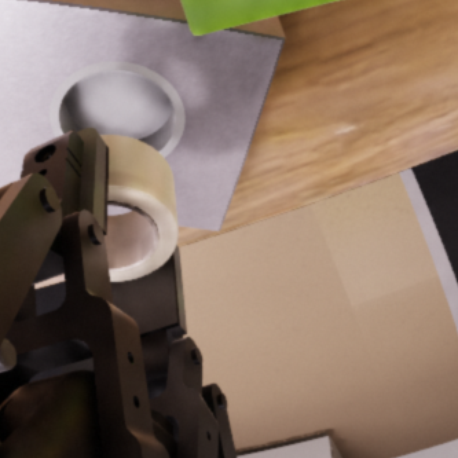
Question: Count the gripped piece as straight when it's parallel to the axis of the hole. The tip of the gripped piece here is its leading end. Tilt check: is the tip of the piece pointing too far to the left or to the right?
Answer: left
